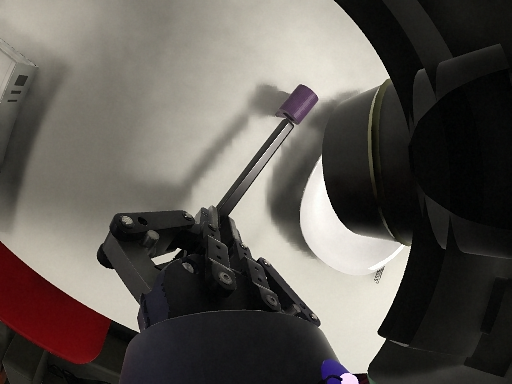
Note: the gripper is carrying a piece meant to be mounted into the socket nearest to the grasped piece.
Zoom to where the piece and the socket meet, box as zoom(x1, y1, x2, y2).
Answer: zoom(240, 70, 340, 170)
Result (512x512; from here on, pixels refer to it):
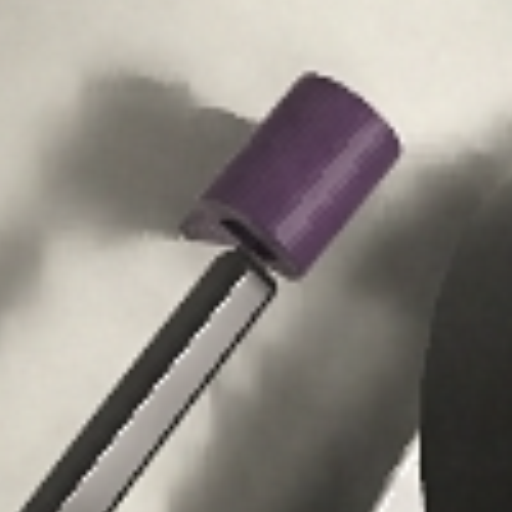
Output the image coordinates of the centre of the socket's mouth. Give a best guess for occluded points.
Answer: (249,239)
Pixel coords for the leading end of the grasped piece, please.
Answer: (256,262)
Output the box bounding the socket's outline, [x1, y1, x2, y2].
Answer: [216, 219, 283, 260]
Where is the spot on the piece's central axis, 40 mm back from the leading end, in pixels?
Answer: (107,455)
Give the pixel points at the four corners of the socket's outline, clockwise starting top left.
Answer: (216,219), (237,219), (283,260), (259,258)
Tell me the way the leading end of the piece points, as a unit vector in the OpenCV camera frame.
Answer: [0.61, -0.79, -0.06]
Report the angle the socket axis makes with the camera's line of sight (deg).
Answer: 77°
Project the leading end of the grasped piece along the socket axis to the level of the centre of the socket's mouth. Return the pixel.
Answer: (271,243)
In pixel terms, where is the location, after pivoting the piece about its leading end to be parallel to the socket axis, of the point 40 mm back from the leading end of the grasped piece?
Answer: (103,452)
